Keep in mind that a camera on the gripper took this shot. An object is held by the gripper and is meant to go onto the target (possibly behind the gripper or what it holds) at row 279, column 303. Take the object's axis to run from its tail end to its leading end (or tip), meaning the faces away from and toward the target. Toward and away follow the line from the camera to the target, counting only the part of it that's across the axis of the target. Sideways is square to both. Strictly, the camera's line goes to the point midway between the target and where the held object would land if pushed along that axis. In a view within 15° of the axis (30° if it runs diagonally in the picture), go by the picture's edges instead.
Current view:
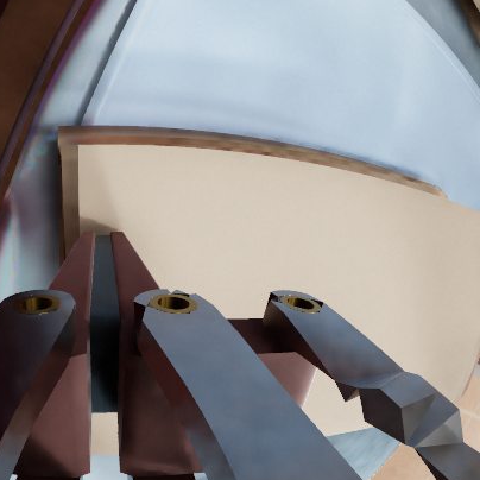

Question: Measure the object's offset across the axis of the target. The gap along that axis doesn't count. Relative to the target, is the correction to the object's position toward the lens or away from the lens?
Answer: Toward the lens
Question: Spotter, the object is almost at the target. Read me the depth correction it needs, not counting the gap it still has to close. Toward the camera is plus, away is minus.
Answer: +19.3 mm
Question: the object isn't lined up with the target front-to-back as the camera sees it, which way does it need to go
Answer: forward, toward the camera
